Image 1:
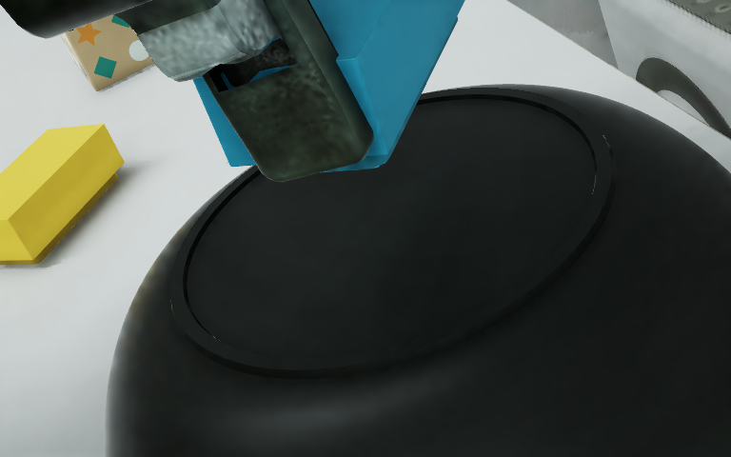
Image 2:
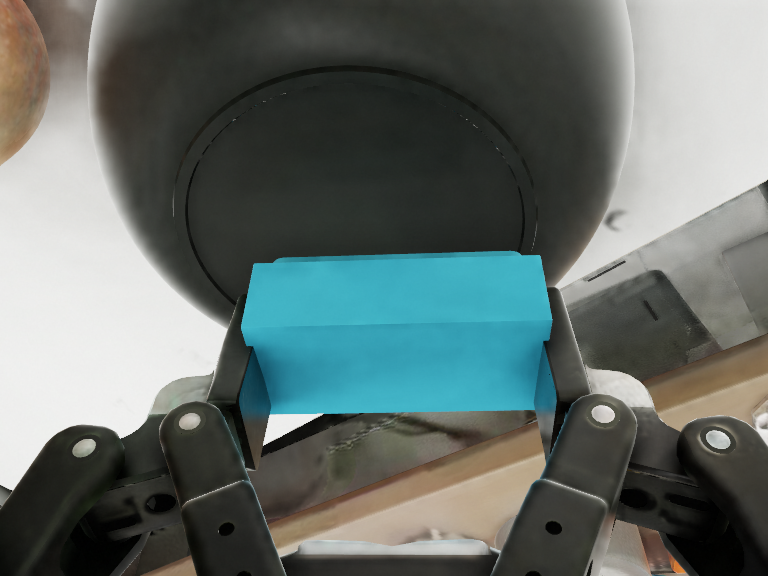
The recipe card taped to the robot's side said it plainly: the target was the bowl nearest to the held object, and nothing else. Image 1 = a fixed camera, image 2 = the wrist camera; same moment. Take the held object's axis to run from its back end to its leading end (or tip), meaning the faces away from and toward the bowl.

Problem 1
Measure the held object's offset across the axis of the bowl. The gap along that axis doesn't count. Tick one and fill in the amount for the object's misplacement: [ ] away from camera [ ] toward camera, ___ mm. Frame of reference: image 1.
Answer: Away from camera, 9.8 mm

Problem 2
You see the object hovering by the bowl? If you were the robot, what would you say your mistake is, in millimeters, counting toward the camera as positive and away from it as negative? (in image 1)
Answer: -9.8 mm

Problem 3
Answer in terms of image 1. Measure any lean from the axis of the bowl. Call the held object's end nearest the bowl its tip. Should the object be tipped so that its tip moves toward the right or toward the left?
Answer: Its tip should move toward the right.

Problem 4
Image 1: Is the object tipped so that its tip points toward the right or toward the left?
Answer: Its tip points toward the left.

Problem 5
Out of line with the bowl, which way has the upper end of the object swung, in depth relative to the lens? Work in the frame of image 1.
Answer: Toward the lens

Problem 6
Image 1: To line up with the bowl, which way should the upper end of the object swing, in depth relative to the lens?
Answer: Away from the lens

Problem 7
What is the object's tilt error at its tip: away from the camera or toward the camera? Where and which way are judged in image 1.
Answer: The tip is off by 1.5° away from the camera.

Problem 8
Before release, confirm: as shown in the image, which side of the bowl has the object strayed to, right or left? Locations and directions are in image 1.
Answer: Right

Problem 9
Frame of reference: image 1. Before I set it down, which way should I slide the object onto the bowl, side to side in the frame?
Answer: Left

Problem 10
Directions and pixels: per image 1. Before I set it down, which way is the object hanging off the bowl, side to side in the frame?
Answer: Right
